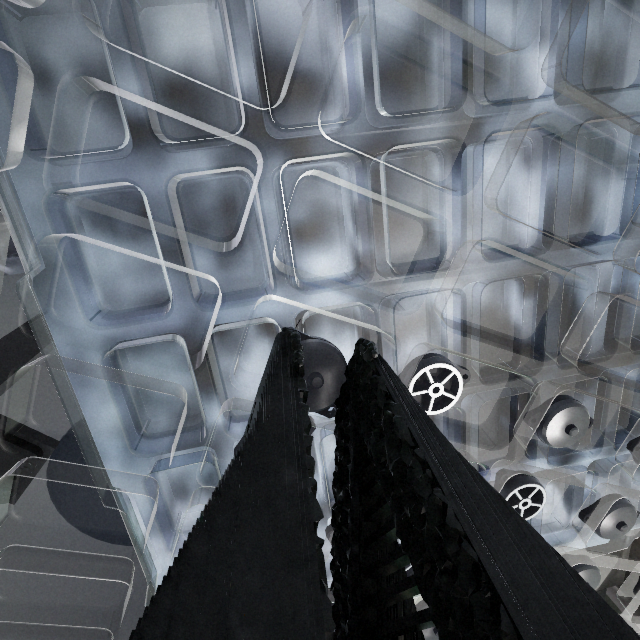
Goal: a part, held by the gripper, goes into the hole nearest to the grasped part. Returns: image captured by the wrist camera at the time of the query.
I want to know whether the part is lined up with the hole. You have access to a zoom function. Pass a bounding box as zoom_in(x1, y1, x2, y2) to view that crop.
zoom_in(80, 180, 450, 550)
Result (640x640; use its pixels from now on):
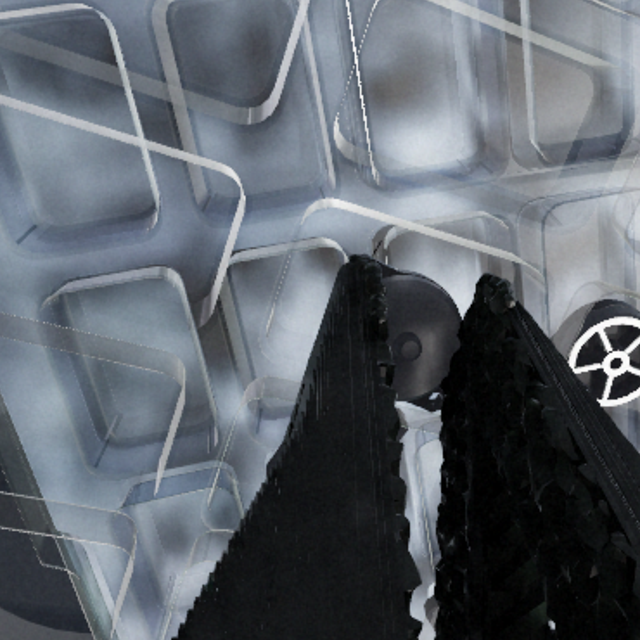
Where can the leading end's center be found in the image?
(397, 331)
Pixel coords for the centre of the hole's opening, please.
(410, 314)
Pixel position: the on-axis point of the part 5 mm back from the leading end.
(404, 341)
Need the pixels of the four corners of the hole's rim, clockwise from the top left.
(307, 198), (560, 275), (498, 413), (255, 356)
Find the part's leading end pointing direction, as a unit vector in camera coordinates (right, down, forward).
[-0.23, -0.16, 0.96]
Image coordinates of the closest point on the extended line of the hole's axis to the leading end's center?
(415, 327)
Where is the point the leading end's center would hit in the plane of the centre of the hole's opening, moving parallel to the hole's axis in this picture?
(392, 318)
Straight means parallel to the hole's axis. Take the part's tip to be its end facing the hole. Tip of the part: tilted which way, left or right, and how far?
6.2° to the left
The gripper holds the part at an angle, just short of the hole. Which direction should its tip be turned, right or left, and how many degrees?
Right, 6.2 degrees
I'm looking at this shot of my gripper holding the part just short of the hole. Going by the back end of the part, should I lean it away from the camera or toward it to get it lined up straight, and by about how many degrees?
Away from the camera, 8.6°
